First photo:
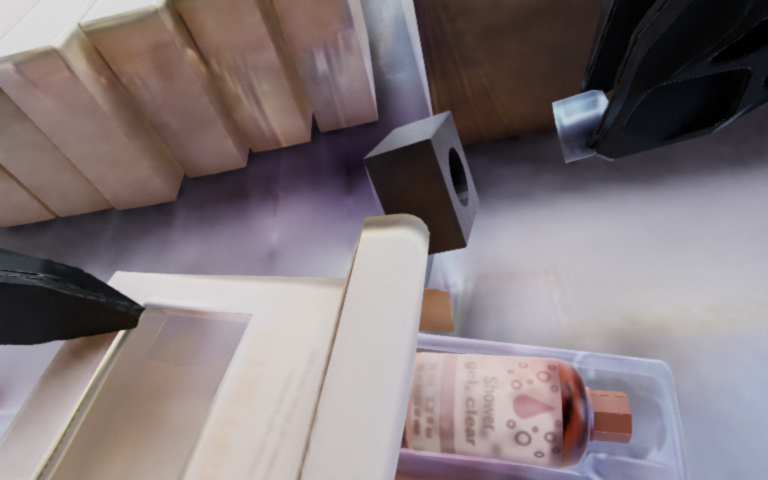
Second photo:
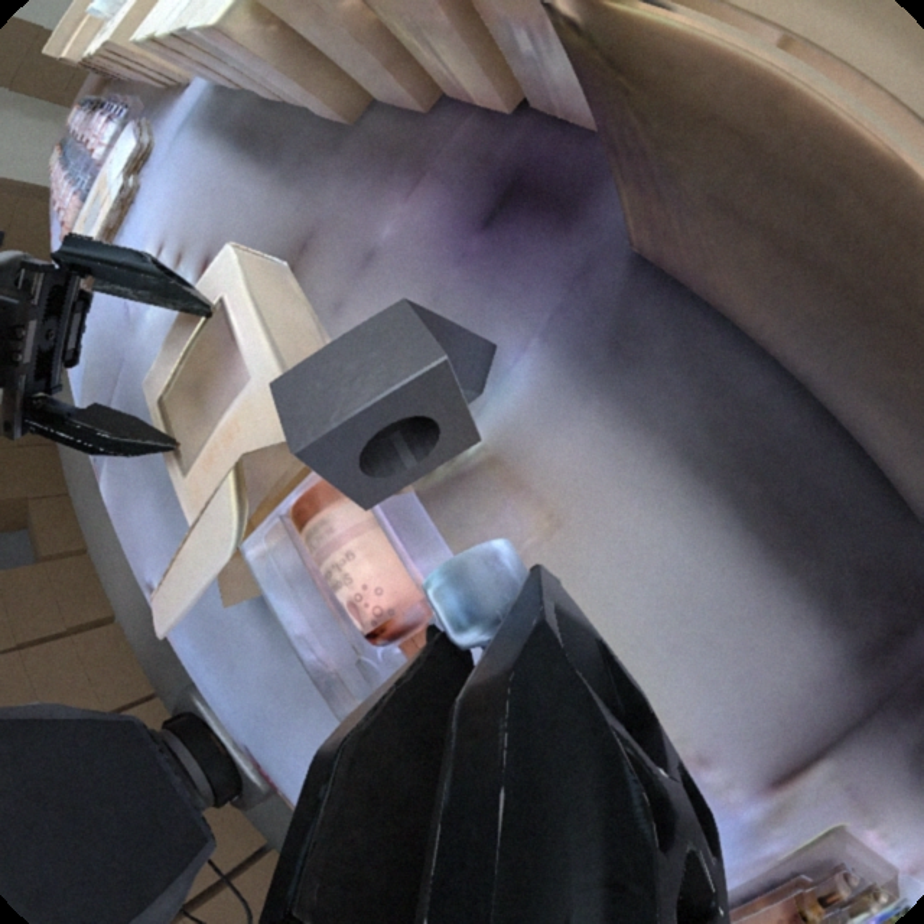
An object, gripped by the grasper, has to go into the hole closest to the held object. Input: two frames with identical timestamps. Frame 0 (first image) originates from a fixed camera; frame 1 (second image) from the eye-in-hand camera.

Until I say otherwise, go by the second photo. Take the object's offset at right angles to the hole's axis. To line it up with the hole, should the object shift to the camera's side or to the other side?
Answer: the other side
